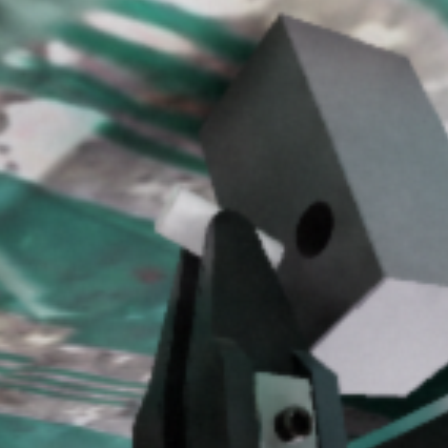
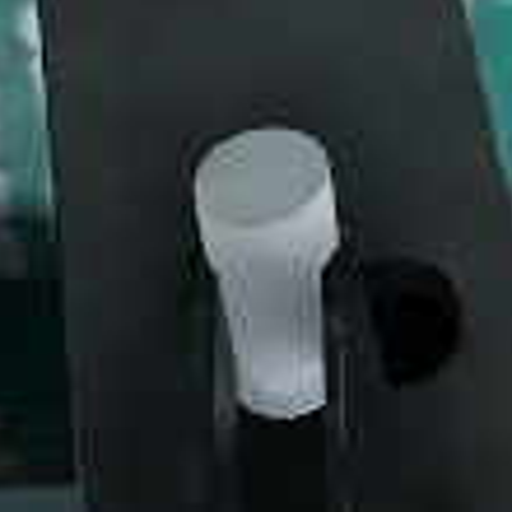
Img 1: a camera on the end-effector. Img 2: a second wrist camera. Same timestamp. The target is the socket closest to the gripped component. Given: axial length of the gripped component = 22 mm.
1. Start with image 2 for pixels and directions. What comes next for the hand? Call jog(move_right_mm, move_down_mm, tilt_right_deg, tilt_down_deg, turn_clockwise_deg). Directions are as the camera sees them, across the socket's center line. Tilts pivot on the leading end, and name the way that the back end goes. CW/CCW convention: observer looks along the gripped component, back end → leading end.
jog(7.6, -4.7, 4, 24, 0)

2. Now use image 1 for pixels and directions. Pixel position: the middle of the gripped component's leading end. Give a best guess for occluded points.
(270, 266)

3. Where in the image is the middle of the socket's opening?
(314, 229)

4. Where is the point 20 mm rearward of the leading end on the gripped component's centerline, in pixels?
(174, 216)

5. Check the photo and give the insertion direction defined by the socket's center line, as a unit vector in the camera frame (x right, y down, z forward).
[0.84, 0.12, 0.53]

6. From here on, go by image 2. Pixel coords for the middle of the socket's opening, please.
(391, 319)

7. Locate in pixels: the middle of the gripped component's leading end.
(292, 368)

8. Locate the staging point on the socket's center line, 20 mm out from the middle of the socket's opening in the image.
(381, 257)

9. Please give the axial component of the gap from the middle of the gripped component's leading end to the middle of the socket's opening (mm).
5 mm

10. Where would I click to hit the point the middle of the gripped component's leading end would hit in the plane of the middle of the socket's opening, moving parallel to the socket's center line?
(298, 381)

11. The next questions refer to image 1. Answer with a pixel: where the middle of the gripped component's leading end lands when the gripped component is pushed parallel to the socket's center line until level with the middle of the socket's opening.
(294, 269)

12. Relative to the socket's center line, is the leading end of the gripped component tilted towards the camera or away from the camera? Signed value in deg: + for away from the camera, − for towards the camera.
-17
